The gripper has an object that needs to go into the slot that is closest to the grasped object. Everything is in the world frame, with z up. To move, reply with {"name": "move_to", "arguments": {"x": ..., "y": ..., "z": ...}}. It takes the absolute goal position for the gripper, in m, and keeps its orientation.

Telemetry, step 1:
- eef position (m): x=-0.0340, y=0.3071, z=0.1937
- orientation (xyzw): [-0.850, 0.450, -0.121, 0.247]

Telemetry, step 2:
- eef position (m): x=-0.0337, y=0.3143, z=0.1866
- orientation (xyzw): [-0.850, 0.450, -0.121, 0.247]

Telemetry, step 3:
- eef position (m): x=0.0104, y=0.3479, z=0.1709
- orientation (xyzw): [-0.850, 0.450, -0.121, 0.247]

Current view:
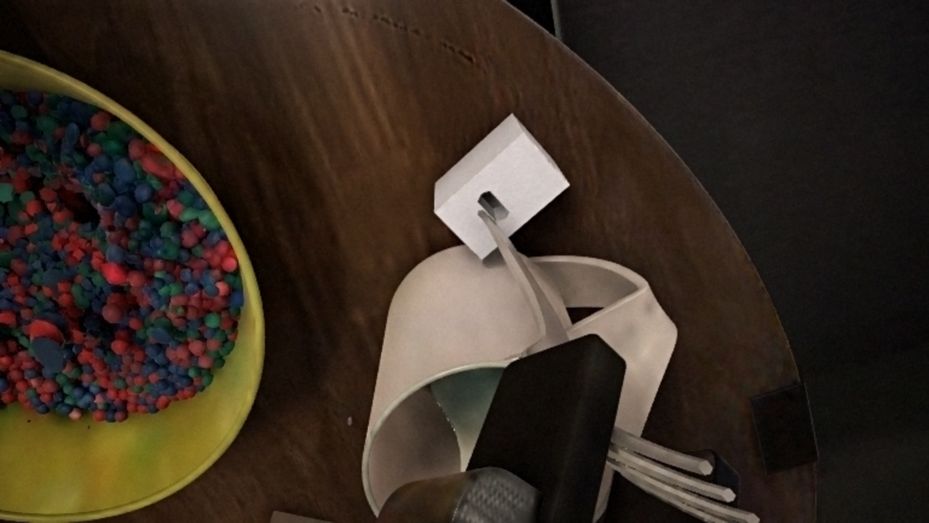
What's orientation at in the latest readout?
[-0.850, 0.450, -0.121, 0.247]
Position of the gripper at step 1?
x=-0.0340, y=0.3071, z=0.1937
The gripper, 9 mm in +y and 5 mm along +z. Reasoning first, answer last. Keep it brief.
Now at x=0.0104, y=0.3479, z=0.1709
Move by x=0.0000, y=0.0090, z=0.0050
x: 0.0104 + 0.0000 = 0.0104
y: 0.3479 + 0.0090 = 0.3569
z: 0.1709 + 0.0050 = 0.1759
Final answer: {"name": "move_to", "arguments": {"x": 0.0104, "y": 0.3569, "z": 0.1759}}
